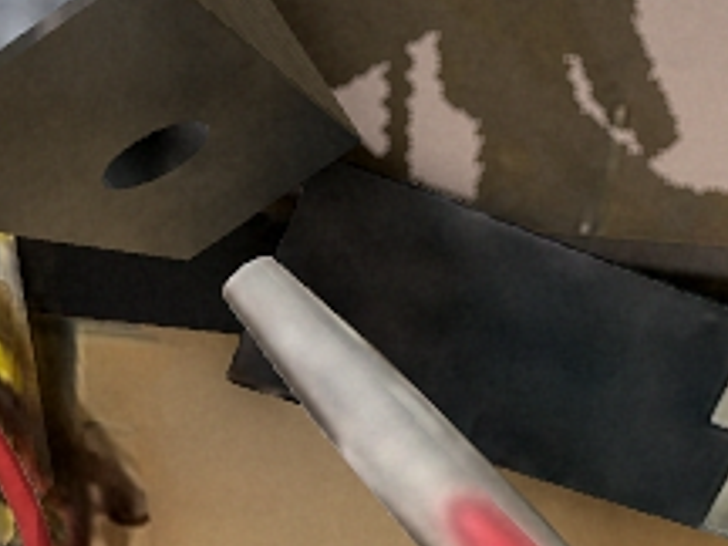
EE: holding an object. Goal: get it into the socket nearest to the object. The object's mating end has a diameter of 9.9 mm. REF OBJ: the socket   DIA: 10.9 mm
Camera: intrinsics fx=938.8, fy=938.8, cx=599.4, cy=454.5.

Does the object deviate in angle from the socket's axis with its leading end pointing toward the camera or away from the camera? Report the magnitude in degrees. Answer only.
away, 9°
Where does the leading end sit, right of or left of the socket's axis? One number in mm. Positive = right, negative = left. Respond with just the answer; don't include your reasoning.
0.4
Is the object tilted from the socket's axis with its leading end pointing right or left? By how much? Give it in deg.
left, 7°
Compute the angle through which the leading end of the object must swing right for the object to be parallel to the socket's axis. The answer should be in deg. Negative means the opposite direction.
7
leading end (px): (248, 277)
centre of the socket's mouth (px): (157, 155)
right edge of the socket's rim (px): (208, 127)
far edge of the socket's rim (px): (169, 172)
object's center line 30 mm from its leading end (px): (457, 507)
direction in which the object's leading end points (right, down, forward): [-0.67, -0.74, 0.00]
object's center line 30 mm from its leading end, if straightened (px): (425, 530)
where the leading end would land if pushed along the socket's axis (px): (160, 153)
